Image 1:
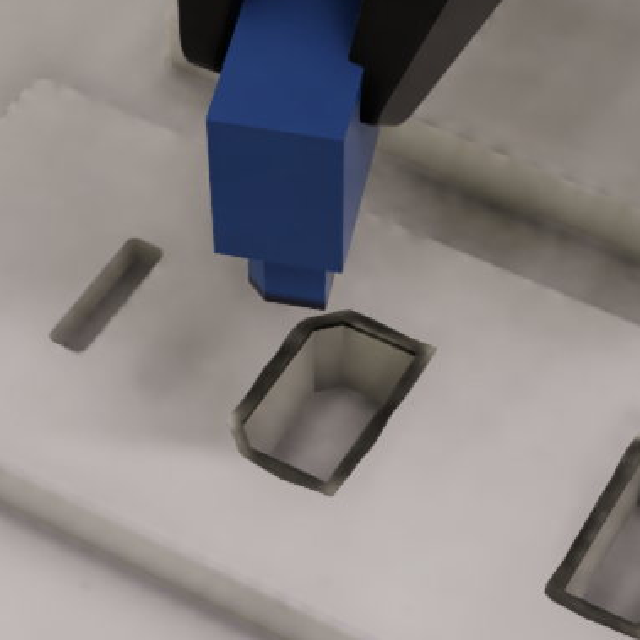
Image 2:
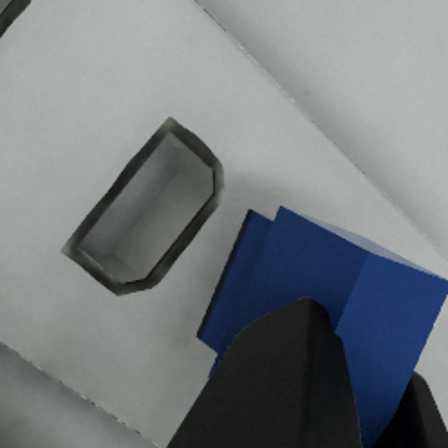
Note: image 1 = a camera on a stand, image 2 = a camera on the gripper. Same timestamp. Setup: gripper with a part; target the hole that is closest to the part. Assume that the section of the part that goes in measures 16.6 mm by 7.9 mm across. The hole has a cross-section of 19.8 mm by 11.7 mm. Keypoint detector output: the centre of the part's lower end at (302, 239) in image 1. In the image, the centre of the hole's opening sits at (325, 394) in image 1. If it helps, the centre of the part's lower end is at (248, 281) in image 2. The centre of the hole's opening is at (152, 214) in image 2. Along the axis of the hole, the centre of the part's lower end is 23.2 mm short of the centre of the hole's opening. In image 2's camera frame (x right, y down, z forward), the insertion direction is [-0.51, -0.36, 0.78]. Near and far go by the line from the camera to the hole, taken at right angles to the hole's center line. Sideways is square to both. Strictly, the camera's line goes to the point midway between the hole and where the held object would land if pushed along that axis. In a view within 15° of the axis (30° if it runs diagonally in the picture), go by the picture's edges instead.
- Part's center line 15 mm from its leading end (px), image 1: (301, 132)
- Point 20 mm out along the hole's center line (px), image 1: (324, 269)
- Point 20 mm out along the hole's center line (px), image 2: (222, 263)
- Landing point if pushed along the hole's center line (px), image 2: (165, 222)
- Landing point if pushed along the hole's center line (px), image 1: (305, 387)
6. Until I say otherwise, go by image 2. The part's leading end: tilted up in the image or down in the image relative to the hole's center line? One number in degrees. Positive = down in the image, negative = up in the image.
1
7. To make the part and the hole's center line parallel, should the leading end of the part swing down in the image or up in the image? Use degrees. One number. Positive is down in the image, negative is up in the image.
-1
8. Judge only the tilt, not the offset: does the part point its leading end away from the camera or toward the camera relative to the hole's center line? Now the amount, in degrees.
Away, 1 deg
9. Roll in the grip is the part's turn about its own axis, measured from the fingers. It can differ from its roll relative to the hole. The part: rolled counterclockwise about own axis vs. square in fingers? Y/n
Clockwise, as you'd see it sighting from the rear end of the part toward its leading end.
Yes
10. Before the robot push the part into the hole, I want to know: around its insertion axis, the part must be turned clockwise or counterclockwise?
Clockwise
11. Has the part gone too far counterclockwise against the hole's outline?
Yes
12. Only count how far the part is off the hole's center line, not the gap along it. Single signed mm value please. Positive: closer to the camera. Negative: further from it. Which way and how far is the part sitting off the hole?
-2.4
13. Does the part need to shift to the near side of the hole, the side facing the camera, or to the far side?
near
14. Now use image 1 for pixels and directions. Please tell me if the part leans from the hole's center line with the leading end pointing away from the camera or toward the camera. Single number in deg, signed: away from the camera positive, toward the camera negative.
2
